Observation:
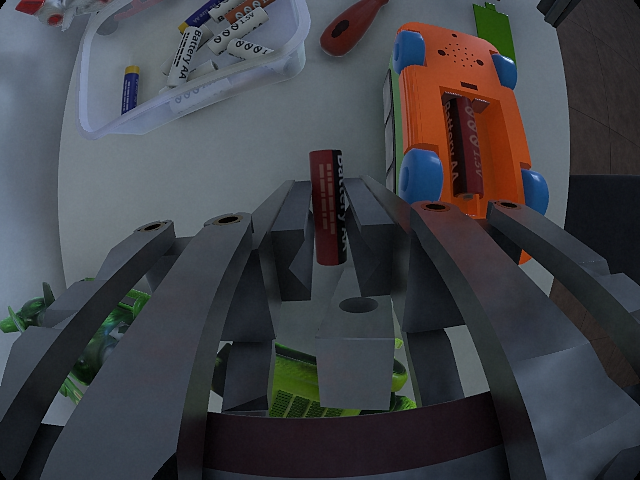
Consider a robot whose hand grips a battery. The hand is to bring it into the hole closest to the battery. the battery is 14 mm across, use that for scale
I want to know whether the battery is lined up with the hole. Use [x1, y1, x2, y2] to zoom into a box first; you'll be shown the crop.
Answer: [200, 140, 460, 400]
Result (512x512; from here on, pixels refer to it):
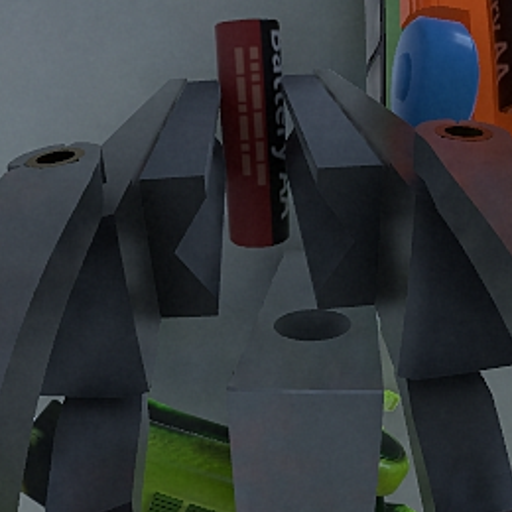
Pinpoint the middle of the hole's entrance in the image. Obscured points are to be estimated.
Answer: [312, 324]
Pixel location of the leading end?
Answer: [260, 243]
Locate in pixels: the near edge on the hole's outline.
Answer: [314, 341]
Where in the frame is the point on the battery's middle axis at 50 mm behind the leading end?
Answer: [246, 21]
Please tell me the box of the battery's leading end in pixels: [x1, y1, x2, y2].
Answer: [230, 234, 289, 253]
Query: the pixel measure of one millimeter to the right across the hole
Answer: 4.1
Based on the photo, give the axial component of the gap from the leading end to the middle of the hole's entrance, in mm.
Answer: 20.9 mm
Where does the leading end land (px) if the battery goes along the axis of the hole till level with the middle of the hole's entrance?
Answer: [264, 326]
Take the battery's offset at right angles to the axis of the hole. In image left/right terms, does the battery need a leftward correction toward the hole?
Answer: No
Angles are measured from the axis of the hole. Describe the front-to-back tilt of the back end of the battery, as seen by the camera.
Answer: Leaning toward the camera
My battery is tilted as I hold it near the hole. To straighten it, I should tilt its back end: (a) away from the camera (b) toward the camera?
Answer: a
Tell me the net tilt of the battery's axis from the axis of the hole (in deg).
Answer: 4 degrees
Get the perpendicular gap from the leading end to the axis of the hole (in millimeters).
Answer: 11.7 mm
